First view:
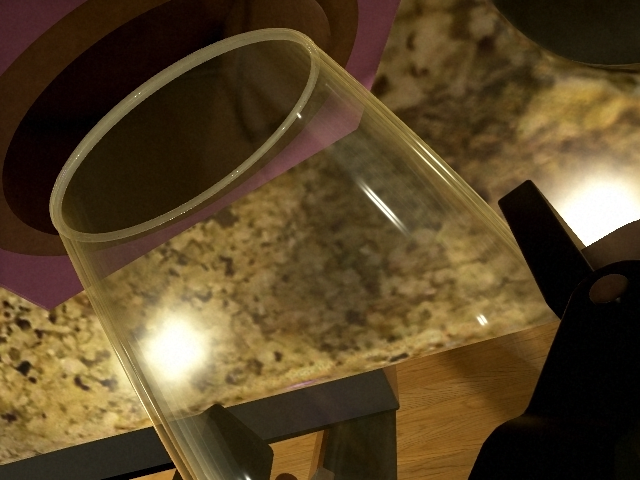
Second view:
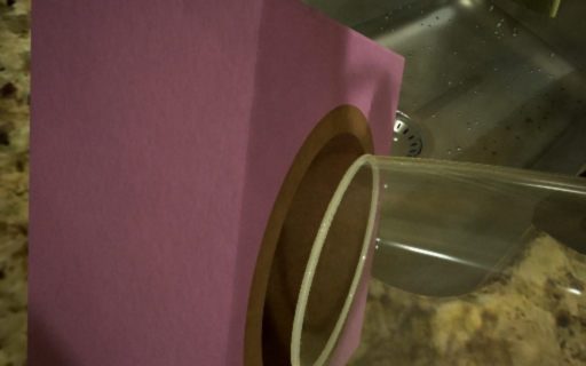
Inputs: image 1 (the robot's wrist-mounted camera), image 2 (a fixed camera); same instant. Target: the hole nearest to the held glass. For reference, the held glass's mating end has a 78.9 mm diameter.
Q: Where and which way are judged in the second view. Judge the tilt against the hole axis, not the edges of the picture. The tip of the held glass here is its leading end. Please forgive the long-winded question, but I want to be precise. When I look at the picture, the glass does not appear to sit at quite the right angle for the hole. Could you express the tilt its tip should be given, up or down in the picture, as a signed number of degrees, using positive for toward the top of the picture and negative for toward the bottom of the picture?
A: -3°
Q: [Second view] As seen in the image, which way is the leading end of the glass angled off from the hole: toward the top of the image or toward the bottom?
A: top
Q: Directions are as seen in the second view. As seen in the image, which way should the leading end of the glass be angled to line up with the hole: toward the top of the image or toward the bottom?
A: bottom
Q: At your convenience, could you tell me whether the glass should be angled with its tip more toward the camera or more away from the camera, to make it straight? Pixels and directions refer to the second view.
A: Away
